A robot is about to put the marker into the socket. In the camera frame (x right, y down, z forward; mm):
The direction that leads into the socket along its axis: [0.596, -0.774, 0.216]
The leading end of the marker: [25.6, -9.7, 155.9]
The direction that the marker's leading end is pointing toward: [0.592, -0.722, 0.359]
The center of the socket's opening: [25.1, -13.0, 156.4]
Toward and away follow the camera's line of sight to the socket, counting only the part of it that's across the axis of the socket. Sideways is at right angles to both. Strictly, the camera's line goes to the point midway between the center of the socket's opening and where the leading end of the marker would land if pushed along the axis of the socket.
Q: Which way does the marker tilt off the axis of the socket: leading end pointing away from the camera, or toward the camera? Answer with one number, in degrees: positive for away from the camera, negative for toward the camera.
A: 8.7
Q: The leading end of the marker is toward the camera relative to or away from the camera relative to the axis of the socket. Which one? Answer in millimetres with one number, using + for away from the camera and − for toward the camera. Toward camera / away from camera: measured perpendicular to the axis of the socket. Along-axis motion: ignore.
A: 0.2
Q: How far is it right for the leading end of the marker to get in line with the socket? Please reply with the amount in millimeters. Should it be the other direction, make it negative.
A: -2.4
